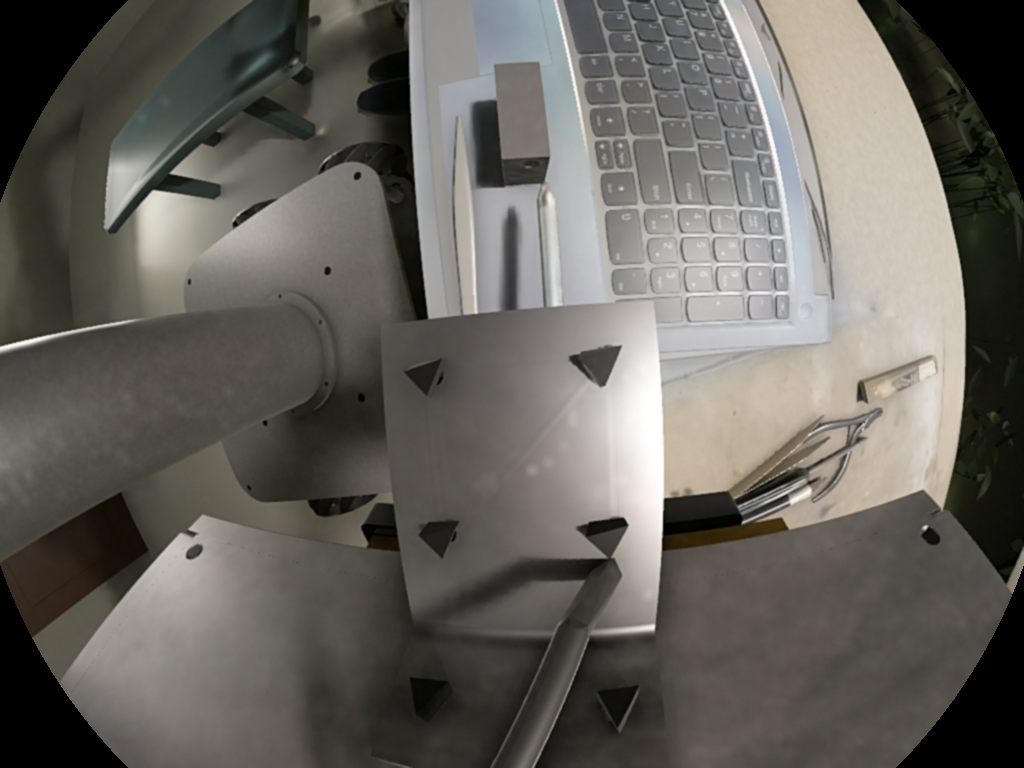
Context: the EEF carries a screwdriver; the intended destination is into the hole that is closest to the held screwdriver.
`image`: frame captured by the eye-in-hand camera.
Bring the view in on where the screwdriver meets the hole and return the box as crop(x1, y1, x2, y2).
crop(460, 120, 610, 270)
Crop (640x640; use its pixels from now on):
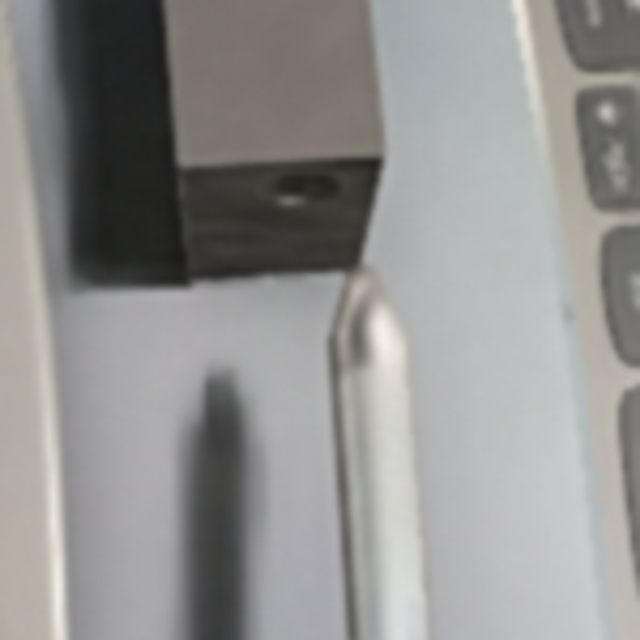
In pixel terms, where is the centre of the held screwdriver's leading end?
(361, 263)
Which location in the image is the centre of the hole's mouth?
(301, 189)
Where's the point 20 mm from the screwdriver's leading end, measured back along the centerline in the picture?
(376, 445)
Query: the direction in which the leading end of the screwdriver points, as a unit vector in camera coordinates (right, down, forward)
[-0.04, -1.00, -0.02]
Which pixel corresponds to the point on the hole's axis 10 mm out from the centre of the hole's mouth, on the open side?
(309, 276)
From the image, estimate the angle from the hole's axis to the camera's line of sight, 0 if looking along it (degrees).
69
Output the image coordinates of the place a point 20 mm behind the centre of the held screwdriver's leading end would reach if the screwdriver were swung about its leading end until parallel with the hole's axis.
(378, 457)
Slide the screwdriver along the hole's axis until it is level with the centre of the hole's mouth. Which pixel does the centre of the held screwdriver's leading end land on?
(350, 155)
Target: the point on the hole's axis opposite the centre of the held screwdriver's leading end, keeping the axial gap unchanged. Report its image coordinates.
(311, 292)
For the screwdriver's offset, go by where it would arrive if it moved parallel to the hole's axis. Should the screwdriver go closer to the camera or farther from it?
Farther
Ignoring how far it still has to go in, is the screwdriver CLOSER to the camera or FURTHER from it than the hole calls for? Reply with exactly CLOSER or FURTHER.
CLOSER
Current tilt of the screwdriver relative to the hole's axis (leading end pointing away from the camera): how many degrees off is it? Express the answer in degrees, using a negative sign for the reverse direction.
+11
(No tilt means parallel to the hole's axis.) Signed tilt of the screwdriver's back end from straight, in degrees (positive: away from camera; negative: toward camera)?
-11°
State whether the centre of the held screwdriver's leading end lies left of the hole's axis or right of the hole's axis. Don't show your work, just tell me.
right
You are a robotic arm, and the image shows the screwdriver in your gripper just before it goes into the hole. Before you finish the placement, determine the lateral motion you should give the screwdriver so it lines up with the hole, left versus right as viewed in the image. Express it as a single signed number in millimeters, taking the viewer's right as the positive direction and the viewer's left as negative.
-5.2 mm
